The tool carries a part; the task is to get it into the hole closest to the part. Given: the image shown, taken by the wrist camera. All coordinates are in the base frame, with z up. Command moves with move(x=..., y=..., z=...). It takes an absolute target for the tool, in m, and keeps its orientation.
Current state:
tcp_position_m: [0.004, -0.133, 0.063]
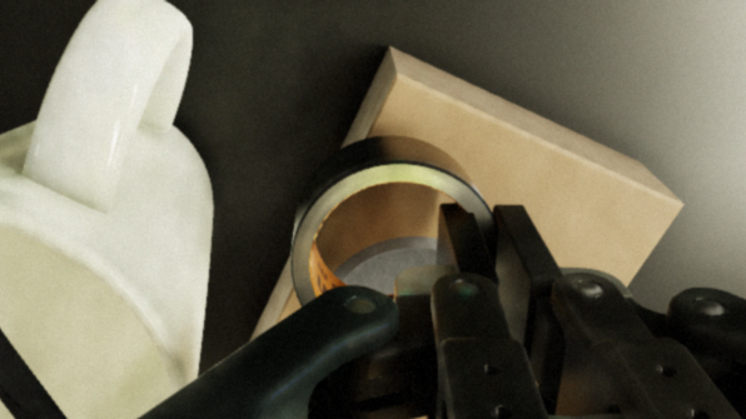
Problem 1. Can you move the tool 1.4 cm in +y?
move(x=0.004, y=-0.119, z=0.063)
